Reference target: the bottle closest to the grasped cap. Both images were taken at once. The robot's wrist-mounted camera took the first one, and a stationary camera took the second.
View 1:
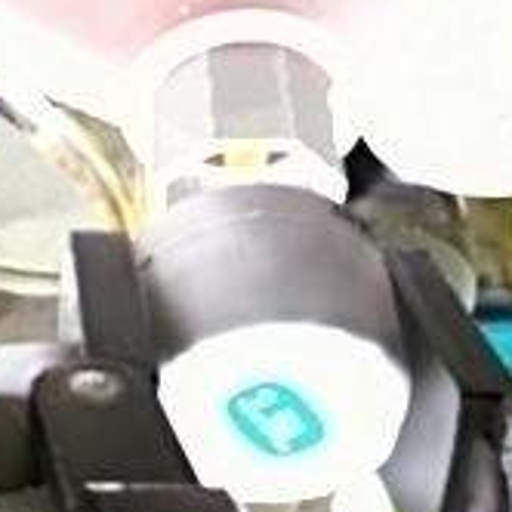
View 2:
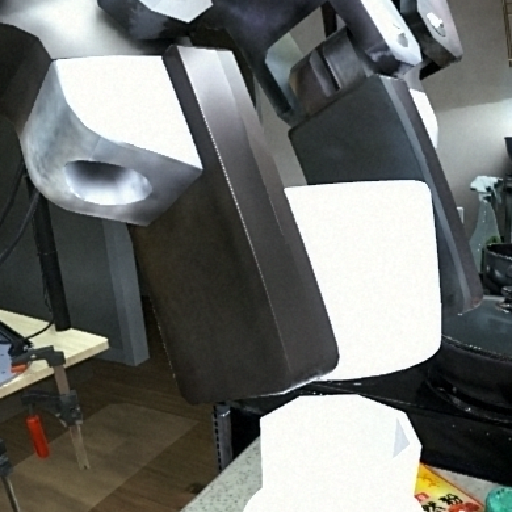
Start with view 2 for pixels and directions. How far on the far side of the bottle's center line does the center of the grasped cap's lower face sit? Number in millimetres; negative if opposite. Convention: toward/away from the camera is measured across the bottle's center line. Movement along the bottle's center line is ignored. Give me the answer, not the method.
0.7

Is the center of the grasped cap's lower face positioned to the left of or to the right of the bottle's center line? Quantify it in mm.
1.7 mm left

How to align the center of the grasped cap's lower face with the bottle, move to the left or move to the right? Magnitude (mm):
1.7 mm right
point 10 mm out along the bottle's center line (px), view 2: [340, 372]
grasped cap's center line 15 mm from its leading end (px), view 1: [266, 371]
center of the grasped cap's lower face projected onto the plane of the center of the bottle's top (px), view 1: [242, 199]

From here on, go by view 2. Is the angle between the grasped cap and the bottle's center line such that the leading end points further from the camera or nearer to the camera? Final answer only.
nearer
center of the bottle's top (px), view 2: [338, 431]
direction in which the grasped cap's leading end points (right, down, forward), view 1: [0.07, -0.65, 0.76]
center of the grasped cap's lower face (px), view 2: [329, 343]
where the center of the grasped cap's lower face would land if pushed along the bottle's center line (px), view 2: [327, 429]
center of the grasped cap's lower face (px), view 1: [250, 280]
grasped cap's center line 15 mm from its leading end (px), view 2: [321, 238]
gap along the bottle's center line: 14.0 mm
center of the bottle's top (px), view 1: [244, 208]

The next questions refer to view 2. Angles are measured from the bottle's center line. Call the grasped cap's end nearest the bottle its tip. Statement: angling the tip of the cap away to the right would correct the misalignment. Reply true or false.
false

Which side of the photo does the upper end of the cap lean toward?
The left.
